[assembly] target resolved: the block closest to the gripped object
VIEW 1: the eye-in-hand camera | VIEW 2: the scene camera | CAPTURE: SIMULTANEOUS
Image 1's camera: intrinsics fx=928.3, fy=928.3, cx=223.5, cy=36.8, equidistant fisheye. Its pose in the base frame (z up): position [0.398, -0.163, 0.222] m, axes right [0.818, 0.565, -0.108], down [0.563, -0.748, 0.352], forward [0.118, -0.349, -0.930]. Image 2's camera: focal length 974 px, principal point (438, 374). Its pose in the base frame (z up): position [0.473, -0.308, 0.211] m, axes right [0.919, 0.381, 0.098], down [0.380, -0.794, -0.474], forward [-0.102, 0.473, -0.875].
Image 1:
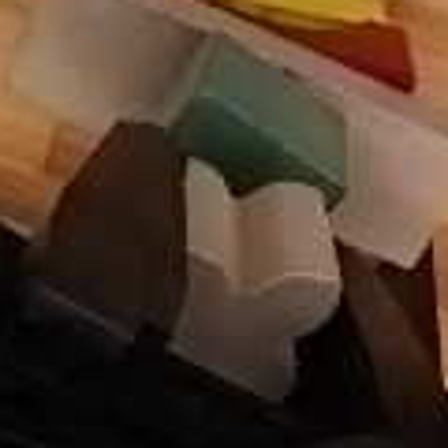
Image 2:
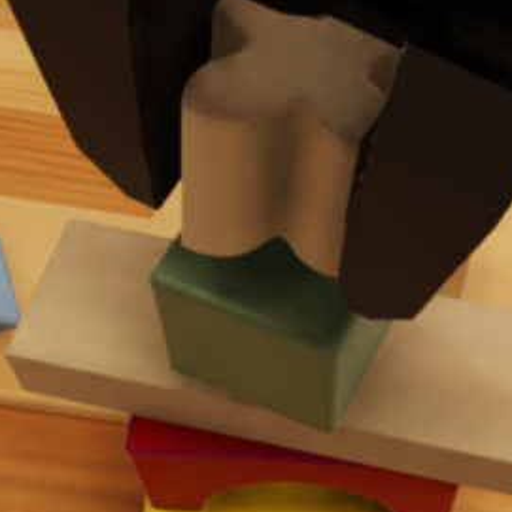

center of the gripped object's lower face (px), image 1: (222, 236)
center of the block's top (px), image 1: (225, 207)
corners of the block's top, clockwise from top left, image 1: (201, 91), (352, 193), (246, 308), (103, 219)
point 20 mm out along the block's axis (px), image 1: (209, 280)
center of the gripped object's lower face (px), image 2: (286, 199)
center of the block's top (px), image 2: (285, 237)
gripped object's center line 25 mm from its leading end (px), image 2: (306, 58)
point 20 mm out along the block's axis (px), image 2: (279, 142)
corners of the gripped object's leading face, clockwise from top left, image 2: (213, 115), (383, 151), (364, 288), (177, 252)
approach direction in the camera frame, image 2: [-0.10, 0.47, 0.87]
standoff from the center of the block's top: 8.6 mm
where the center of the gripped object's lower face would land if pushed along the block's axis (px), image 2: (288, 236)
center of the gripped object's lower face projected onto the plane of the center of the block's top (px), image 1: (228, 207)

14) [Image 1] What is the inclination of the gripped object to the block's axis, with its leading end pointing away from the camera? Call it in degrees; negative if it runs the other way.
1.9

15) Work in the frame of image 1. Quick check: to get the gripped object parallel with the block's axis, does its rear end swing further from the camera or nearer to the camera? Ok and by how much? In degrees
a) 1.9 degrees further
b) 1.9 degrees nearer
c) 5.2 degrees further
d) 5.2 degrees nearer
a

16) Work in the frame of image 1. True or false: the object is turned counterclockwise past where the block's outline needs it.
True

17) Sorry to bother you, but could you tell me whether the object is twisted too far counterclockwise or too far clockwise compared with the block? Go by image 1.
Counterclockwise

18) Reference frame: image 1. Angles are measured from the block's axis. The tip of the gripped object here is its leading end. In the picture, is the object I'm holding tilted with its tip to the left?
Yes

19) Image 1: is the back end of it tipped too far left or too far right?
right

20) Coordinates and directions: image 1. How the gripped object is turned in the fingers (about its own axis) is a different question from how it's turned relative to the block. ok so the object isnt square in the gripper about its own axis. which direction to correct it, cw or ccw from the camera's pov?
cw

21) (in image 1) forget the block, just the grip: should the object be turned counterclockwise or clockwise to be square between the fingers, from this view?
clockwise

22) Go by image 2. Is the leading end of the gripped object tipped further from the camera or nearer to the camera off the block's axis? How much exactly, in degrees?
nearer, 1.3 degrees
